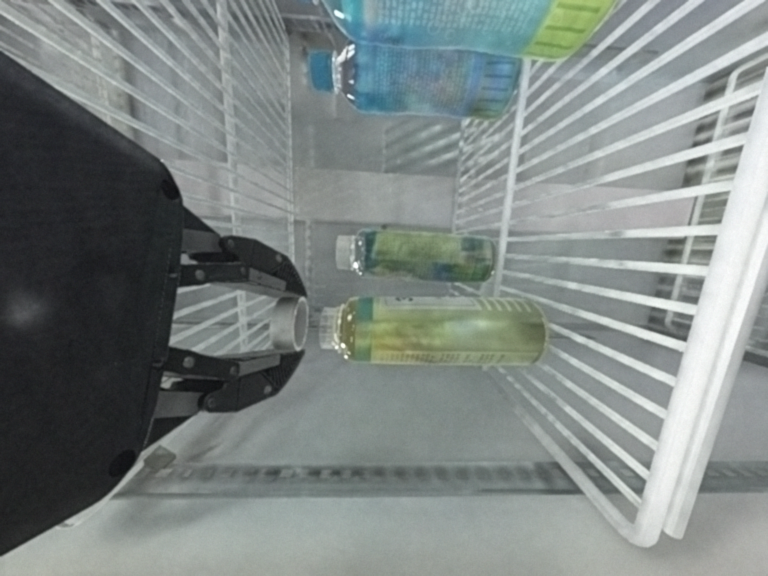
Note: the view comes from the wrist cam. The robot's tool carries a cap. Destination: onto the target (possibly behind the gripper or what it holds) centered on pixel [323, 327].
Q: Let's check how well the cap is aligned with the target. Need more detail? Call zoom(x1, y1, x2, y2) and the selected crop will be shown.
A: zoom(240, 270, 350, 380)
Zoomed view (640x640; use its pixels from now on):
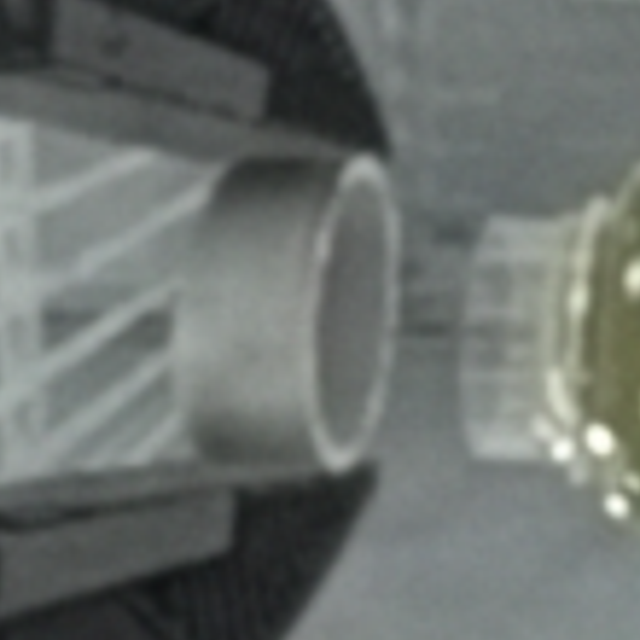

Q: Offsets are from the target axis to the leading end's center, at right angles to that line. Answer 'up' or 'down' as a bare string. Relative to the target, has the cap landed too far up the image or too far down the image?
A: up

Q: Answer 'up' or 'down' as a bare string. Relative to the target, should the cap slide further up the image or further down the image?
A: down

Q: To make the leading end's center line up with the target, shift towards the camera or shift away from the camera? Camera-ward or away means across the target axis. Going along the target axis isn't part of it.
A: Away
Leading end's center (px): (357, 311)
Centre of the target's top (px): (486, 333)
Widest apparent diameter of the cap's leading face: 315 px
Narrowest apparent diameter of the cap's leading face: 83 px
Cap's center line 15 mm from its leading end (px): (237, 307)
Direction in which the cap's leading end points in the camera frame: [1.00, 0.04, 0.08]
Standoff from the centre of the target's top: 12.7 mm
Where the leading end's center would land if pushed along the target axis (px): (457, 313)
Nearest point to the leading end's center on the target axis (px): (397, 331)
